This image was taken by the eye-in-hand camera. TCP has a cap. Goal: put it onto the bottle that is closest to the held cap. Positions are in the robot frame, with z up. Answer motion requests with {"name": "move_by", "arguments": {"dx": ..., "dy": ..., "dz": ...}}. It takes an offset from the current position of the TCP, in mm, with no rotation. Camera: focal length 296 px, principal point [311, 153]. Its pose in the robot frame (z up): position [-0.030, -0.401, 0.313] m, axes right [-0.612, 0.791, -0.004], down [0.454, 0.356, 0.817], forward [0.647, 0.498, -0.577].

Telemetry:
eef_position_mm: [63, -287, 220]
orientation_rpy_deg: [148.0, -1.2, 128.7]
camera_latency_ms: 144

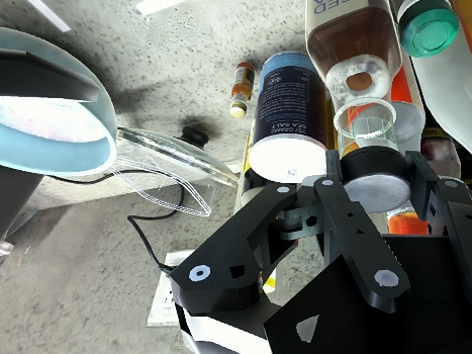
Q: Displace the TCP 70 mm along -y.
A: {"name": "move_by", "arguments": {"dx": 0, "dy": -70, "dz": 0}}
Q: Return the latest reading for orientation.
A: [148.0, -1.2, 128.7]
